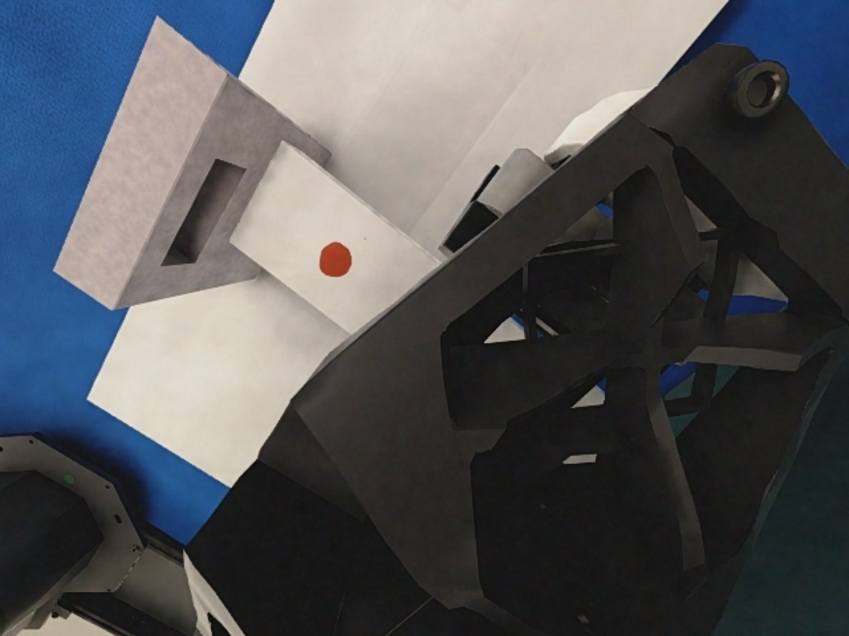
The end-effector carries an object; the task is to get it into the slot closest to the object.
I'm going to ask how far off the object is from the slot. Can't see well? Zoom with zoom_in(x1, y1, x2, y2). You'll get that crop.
zoom_in(80, 0, 490, 410)
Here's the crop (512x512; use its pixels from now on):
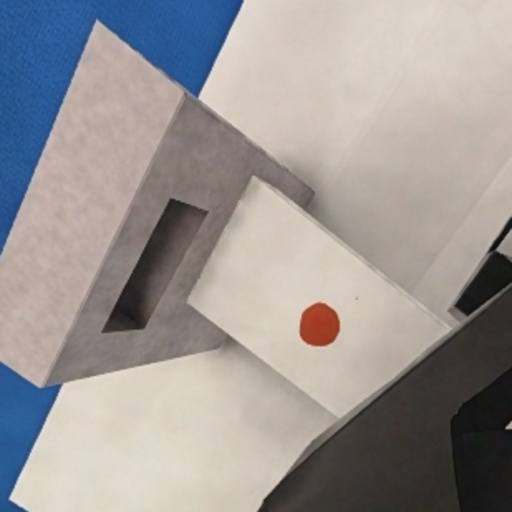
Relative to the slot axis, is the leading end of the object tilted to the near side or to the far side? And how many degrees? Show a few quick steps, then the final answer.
If it were straight, the object would be seen about 63° from end-on
It's seen about 59° from end-on
Its rear end leans 63 - 59 = 4° to the near side, so its leading end points to the far side
Final answer: 4° to the far side
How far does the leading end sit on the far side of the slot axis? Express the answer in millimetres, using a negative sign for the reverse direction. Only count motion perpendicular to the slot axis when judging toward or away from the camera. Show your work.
Leading end at [231, 244], slot at [155, 271]
Gap along the axis ≈ 15.2 mm
Pushed straight in, it lands at [198, 218]
Its miss has a component of 3.2 px to the near side
Scale that way ≈ 1.75 px/mm
Offset = 3.2 / 1.75 = 1.8 mm
Final answer: -1.8
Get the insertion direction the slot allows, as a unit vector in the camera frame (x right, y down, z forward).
[-0.78, -0.61, -0.12]
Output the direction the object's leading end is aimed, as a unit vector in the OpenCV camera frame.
[-0.79, -0.61, -0.06]
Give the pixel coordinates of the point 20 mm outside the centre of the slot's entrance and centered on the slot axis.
[200, 304]
